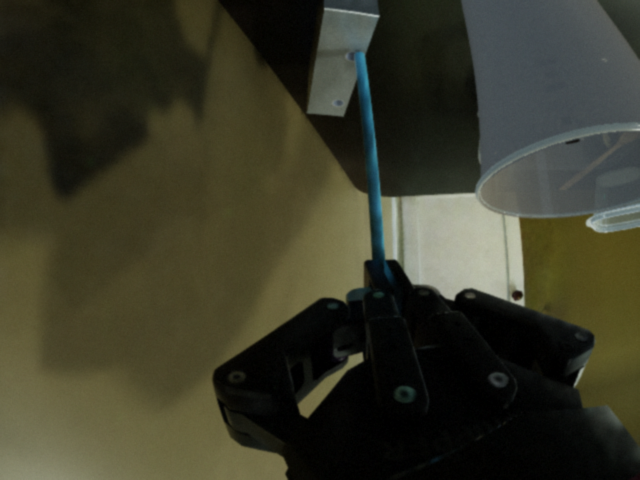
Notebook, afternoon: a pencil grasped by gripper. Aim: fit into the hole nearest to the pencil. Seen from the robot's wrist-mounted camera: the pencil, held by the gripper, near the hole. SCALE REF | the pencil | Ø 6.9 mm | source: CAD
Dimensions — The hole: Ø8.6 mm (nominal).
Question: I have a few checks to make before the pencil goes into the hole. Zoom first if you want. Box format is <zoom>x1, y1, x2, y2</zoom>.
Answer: <zoom>310, 10, 410, 110</zoom>
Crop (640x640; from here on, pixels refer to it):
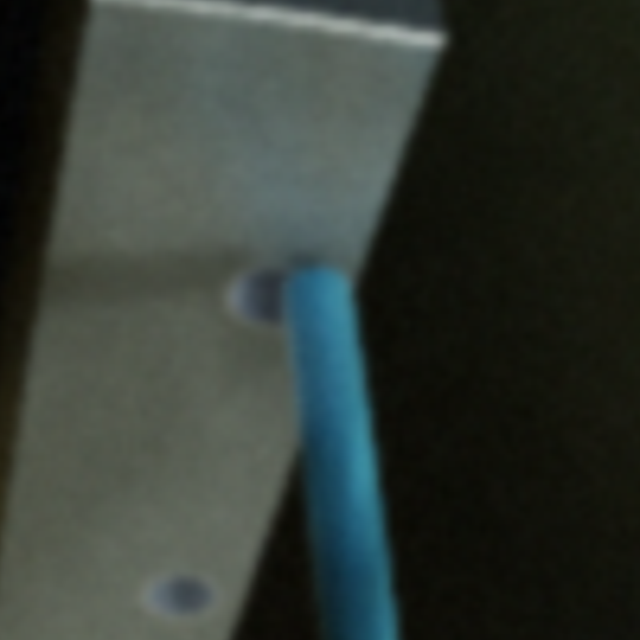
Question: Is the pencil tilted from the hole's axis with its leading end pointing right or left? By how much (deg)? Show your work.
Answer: Leading end at (315, 283)
30 mm back along its center line: (345, 523)
If it were straight, that would be at (326, 508)
The difference has a component of 19.5 px right
At about 10.6 px/mm, that's 19.5 / 10.6 = 1.8 mm
Its back end leans asin(1.8 / 30) = 3° that way, so its leading end points left
Answer: left, 3 degrees
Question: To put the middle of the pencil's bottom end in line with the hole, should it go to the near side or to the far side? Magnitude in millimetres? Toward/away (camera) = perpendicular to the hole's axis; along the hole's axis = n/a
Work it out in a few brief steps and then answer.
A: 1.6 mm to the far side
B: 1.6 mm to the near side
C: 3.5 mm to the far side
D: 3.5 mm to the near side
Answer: Leading end at (315, 283), hole at (272, 297)
Gap along the axis ≈ 1.3 mm
Pushed straight in, it lands at (315, 274)
Its miss has a component of 22.3 px to the near side
Scale that way ≈ 6.41 px/mm
Offset = 22.3 / 6.41 = 3.5 mm
Answer: C
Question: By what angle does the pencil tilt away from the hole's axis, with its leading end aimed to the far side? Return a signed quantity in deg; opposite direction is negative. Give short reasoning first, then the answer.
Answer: If it were straight, the pencil would be seen about 47° from end-on
It's seen about 52° from end-on
Its back end leans 52 - 47 = 5° to the far side, so its leading end points to the near side
Answer: -5
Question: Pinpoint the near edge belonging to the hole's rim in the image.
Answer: (271, 269)
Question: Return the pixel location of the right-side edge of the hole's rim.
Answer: (314, 296)
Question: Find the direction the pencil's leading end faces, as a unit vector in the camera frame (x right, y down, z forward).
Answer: [-0.04, -0.99, 0.11]
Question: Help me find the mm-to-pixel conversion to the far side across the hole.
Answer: 6.3
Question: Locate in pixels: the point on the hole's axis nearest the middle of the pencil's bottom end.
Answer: (273, 306)
